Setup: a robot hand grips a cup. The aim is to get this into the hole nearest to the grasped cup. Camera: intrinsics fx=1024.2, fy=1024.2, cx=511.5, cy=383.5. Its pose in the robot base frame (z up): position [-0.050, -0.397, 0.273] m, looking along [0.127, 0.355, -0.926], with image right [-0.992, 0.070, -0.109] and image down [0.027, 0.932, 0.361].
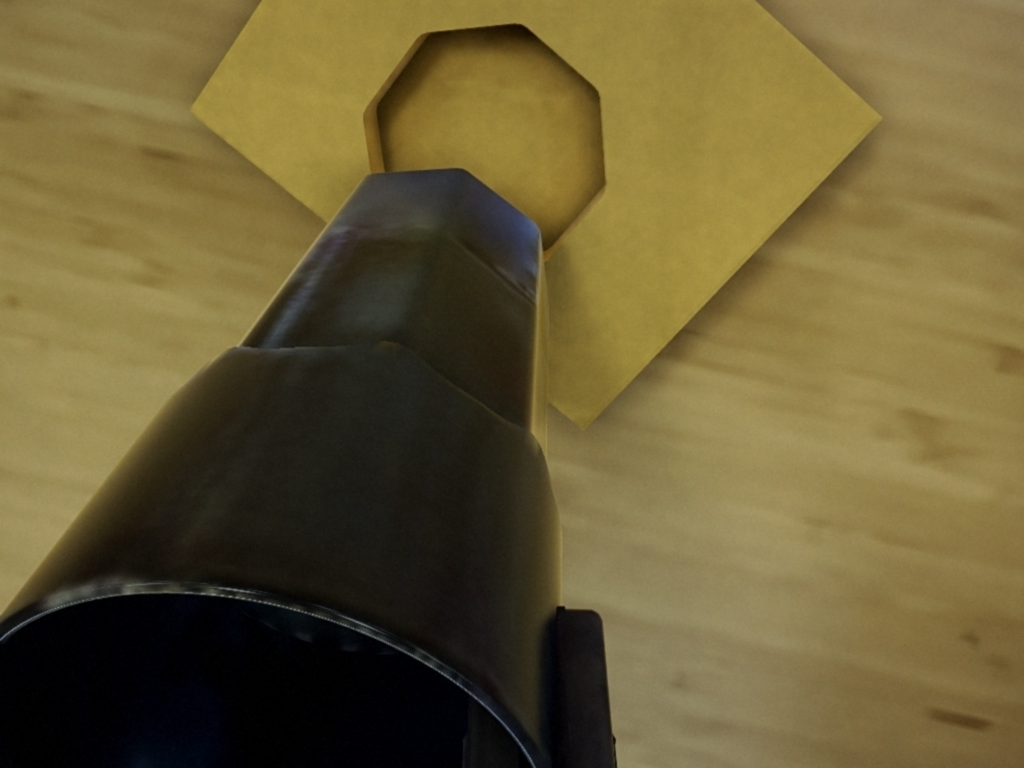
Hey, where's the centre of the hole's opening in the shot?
(484, 152)

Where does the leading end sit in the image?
(435, 270)

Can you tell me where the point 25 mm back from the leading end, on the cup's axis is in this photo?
(414, 330)

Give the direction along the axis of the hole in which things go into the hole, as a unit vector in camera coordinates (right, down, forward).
[0.11, -0.36, 0.93]

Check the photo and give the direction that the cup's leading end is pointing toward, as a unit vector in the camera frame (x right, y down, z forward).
[0.11, -0.60, 0.79]

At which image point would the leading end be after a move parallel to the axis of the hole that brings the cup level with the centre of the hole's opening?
(445, 254)

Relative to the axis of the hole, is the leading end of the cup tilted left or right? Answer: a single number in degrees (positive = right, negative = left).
0

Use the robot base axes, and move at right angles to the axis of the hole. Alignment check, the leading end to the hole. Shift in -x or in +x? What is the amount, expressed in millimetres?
11.4 mm -x

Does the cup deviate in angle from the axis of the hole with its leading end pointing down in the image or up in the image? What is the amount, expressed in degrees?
15° up

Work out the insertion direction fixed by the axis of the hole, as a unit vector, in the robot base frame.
[0.00, 0.00, -1.00]

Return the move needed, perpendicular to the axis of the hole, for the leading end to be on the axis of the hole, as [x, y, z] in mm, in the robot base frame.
[-11.4, -23.9, 0.0]

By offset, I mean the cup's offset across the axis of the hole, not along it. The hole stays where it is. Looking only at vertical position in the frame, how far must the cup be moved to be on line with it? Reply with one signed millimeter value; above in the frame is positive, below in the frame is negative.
+24.6 mm

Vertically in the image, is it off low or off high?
Low

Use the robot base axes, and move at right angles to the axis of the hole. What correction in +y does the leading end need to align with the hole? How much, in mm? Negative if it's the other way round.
-23.9
